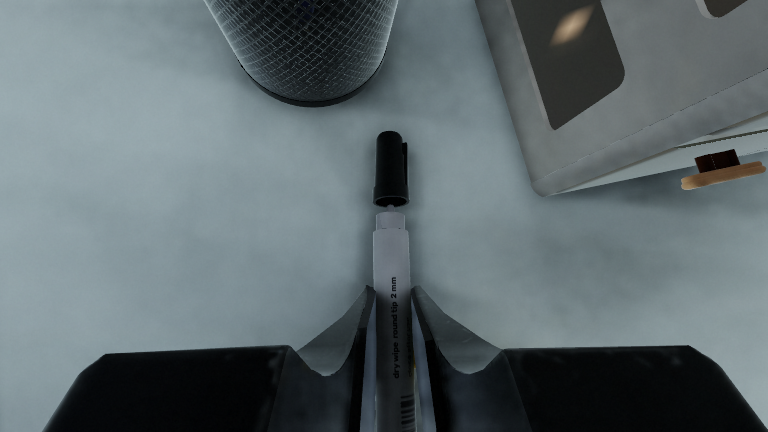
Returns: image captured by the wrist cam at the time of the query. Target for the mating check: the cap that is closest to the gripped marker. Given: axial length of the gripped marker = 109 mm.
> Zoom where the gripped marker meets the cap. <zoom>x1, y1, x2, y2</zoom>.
<zoom>330, 180, 460, 310</zoom>
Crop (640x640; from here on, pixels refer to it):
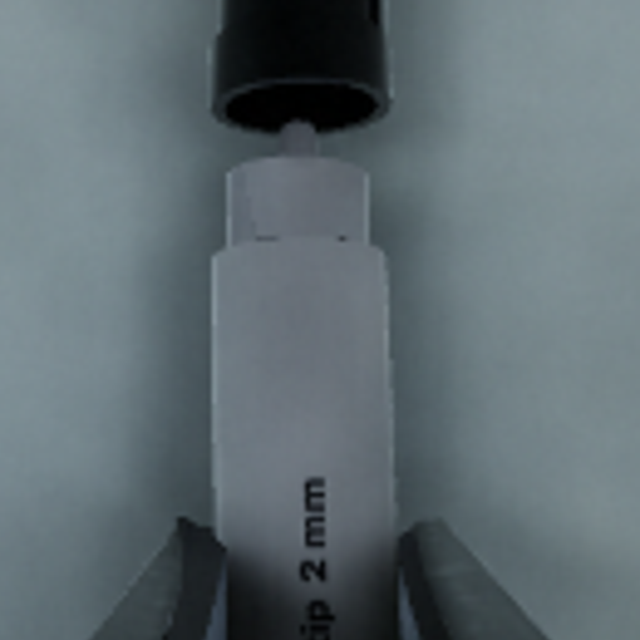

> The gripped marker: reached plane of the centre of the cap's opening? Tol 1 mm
Yes

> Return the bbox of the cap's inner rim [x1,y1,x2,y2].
[225, 82, 378, 132]

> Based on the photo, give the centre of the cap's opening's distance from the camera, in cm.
14.9 cm

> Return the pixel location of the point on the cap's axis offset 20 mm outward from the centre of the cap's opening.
(307, 323)

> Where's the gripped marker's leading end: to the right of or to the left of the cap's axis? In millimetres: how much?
0 mm

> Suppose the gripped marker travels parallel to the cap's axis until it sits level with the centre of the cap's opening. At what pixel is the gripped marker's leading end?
(297, 114)

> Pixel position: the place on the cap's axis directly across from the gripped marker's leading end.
(301, 115)

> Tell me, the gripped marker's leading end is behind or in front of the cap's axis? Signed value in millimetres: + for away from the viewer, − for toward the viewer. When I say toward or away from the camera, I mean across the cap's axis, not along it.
2

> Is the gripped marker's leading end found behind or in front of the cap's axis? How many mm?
2 mm behind

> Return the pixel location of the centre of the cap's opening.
(301, 108)

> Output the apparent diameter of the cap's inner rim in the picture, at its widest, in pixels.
153

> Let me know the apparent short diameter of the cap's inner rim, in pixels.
50

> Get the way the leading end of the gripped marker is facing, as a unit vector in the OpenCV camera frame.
[-0.02, -0.96, 0.29]

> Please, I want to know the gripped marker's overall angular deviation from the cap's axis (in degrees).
0
